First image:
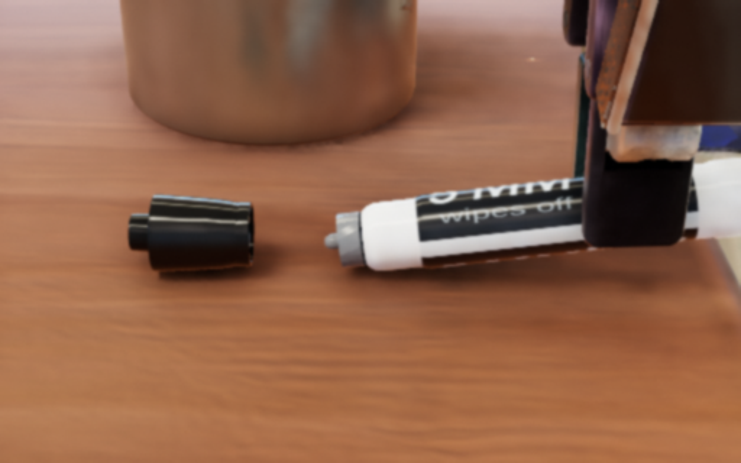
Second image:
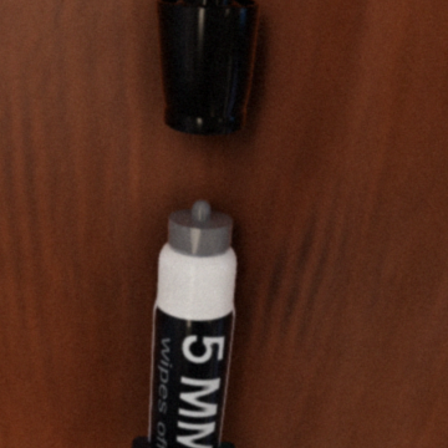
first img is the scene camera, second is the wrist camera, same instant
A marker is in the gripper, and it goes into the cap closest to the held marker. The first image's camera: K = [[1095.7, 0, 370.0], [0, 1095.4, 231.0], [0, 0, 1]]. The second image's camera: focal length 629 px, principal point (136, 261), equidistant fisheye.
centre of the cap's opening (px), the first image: (251, 234)
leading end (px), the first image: (324, 242)
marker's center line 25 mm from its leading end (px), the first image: (428, 231)
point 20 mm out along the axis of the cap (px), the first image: (335, 235)
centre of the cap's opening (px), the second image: (204, 122)
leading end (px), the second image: (201, 200)
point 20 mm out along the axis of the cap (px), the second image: (200, 216)
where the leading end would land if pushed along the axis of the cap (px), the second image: (205, 118)
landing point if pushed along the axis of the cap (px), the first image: (251, 241)

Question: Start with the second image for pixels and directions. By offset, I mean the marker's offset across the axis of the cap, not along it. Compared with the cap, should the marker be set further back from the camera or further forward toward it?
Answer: Further forward

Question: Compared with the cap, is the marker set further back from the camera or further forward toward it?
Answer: Further back

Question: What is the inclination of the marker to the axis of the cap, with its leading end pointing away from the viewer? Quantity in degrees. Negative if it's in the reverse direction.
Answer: 9

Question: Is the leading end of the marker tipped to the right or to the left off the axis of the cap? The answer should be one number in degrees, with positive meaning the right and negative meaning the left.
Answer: 1

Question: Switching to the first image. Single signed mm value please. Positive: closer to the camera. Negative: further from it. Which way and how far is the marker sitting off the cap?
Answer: -1.3

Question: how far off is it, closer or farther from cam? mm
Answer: farther, 1.3 mm
